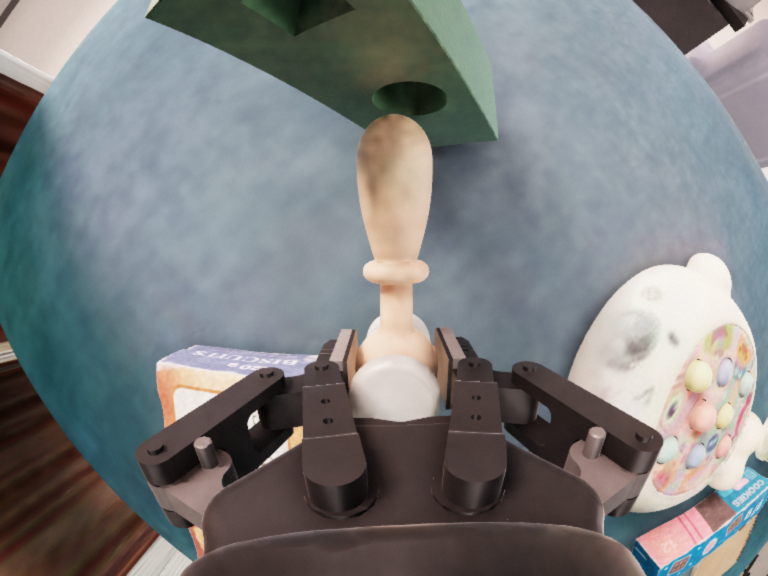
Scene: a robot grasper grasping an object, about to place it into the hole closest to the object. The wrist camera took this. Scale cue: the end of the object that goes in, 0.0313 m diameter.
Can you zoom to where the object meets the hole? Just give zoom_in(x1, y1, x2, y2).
zoom_in(160, 10, 560, 410)
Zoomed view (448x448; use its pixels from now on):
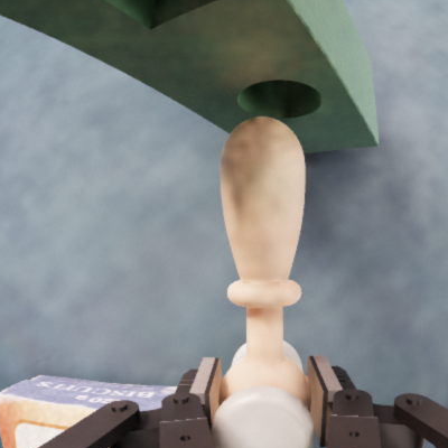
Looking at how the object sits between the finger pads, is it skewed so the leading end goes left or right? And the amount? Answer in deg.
right, 1 degree
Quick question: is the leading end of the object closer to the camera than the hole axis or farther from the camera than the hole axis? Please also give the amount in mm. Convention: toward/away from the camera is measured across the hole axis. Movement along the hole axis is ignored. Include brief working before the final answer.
Leading end at (261, 118), hole at (279, 101)
Gap along the axis ≈ 9.4 mm
Pushed straight in, it lands at (261, 97)
Its miss has a component of 3.7 px closer to the camera
Scale that way ≈ 1.19 px/mm
Offset = 3.7 / 1.19 = 3.1 mm
Answer: closer, 3.1 mm
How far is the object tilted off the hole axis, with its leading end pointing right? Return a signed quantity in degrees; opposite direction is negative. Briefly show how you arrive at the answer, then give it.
Leading end at (261, 118)
50 mm back along its center line: (263, 248)
If it were straight, that would be at (260, 247)
The difference has a component of 2.8 px right
At about 2.77 px/mm, that's 2.8 / 2.77 = 1.0 mm
Its rear end leans asin(1.0 / 50) = 1° that way, so its leading end points left
Answer: -1
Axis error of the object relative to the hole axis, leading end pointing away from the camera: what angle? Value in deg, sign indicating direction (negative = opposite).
-8
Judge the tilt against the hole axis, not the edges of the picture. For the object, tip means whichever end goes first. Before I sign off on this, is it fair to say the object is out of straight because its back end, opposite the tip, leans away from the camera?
Yes
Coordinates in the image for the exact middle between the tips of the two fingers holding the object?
(264, 384)
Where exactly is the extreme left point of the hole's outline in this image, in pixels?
(237, 101)
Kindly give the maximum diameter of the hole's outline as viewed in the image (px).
85 px
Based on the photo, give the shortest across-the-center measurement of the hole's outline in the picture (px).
38 px
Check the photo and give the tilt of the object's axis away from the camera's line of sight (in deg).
72 degrees
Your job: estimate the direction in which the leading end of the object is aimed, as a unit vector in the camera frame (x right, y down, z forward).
[-0.01, -0.98, -0.19]
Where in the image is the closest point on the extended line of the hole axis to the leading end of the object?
(280, 121)
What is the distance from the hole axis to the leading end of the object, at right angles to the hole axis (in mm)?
7.7 mm
